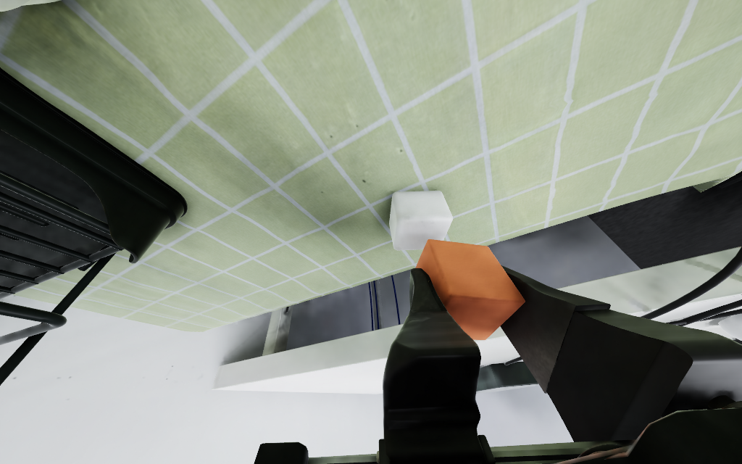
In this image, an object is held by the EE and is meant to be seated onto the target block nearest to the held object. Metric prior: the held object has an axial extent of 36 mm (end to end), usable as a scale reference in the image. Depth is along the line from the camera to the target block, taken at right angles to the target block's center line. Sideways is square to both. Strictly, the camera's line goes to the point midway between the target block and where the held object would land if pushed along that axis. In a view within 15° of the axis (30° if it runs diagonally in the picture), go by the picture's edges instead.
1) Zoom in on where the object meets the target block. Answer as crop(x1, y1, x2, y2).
crop(360, 180, 560, 380)
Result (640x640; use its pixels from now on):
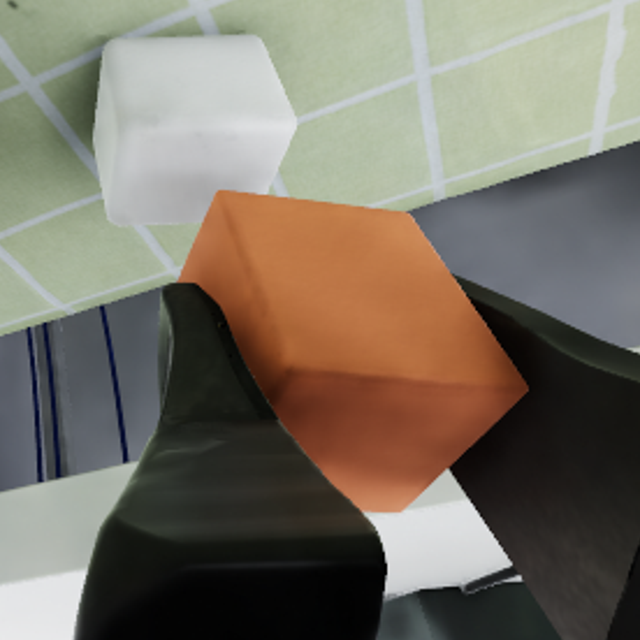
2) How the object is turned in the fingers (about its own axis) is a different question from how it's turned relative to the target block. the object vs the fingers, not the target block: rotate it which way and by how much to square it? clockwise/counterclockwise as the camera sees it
counterclockwise, 12°
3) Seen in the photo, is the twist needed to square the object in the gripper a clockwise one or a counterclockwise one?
It's a counterclockwise twist.
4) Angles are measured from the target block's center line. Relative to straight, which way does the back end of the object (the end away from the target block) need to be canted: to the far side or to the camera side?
Far side
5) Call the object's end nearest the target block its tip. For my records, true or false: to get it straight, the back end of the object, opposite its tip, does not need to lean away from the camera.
False
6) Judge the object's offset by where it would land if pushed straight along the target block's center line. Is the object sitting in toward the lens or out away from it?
out
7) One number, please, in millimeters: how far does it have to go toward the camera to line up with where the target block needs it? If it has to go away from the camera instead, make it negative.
+5 mm
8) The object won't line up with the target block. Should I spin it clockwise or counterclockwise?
Spin it 10° counterclockwise.
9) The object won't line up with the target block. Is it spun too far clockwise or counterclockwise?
It's spun 10° too far clockwise.
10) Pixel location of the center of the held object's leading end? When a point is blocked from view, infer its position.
(274, 269)
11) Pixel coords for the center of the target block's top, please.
(197, 182)
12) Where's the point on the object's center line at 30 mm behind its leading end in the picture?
(336, 416)
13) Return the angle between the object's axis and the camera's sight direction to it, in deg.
50°
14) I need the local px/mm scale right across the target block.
5.1
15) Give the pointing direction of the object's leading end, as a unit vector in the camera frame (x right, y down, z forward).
[-0.03, -0.62, 0.79]
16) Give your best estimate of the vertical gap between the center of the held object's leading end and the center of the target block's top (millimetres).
20 mm
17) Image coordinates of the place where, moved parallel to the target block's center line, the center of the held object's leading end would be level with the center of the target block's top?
(245, 184)
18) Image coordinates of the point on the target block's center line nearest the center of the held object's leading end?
(222, 269)
